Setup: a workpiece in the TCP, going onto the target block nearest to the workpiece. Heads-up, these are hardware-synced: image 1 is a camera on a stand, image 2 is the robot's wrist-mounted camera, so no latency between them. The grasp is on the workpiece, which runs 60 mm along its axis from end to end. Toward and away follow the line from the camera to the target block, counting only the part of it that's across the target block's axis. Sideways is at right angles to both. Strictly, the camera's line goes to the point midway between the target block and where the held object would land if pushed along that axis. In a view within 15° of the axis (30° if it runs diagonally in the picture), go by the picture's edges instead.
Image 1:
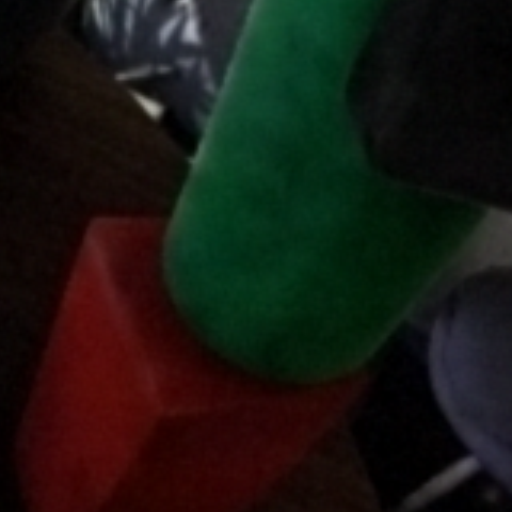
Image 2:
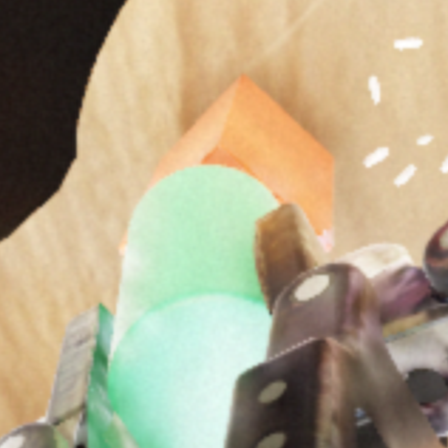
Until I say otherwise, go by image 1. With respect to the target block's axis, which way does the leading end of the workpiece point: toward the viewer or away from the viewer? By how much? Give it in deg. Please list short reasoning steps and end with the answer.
If it were straight, the workpiece would be seen about 51° from end-on
It's seen about 44° from end-on
Its tail end leans 51 - 44 = 7° toward the viewer, so its leading end points away from the viewer
So: 7° away
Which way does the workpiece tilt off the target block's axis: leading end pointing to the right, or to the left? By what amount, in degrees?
1° right
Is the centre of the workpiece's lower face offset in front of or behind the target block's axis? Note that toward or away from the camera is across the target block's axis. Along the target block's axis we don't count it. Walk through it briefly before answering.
Image 1: leading end at (276, 279), target block at (232, 298)
Image 2: leading end at (207, 238), target block at (224, 249)
Let g be the gap along the axis, d the offset away from image 1's camera, and s the offset to the right in image 1
s ≈ 3.3 mm
In image 1 it looks 4.7 mm out along the axis: 0.74 g + 0.67 d - 0.02 s = 4.7
In image 2 it looks -3.4 mm across the axis (right is positive): -0.97 d - 0.23 s = -3.4
Solving: g = 4.0 mm, d = 2.7 mm
So: behind
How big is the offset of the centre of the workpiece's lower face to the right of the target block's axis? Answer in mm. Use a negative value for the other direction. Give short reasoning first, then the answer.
Leading end at (276, 279), target block at (232, 298)
Gap along the axis ≈ 3.9 mm
Pushed straight on, it lands at (263, 300)
Its miss has a component of 27.4 px to the right
Scale that way ≈ 8.21 px/mm
Offset = 27.4 / 8.21 = 3.3 mm
So: 3.3
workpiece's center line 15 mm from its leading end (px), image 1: (327, 191)
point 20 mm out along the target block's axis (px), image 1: (305, 172)
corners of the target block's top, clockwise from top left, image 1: (88, 214), (278, 214), (375, 382), (161, 418)
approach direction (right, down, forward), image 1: [-0.24, 0.72, 0.65]
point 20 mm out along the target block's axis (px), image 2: (214, 289)
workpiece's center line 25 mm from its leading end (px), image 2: (210, 293)
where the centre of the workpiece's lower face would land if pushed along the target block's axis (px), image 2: (209, 231)
